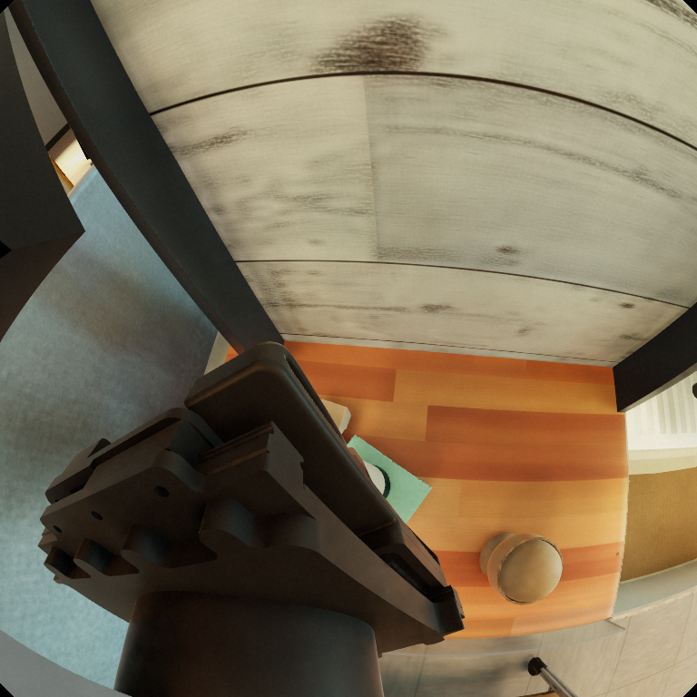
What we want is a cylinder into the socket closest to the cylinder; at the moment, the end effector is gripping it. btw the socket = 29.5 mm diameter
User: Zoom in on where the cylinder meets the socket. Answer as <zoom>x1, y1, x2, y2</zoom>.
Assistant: <zoom>310, 440, 410, 540</zoom>
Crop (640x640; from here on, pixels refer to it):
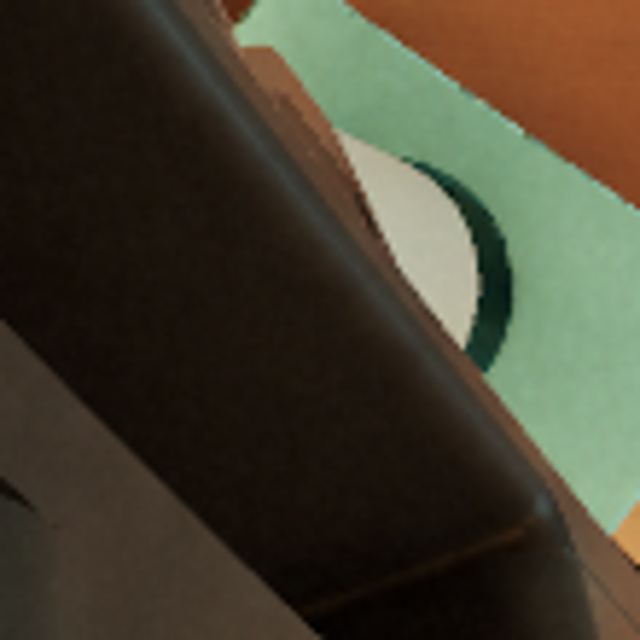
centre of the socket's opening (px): (374, 290)
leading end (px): (342, 287)
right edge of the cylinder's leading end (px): (479, 280)
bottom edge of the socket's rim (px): (375, 427)
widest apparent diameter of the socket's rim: 280 px
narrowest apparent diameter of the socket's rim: 270 px
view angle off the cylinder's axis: 19 deg
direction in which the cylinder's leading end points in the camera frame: [0.35, 0.46, 0.82]
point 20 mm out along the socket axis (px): (363, 290)
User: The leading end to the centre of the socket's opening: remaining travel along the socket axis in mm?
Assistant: Can't tell exactly from nearly end-on: probably 0 to 15 mm. A look from the side would help.
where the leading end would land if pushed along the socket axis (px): (347, 287)
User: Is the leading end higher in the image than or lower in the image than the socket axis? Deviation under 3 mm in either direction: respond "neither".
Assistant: neither
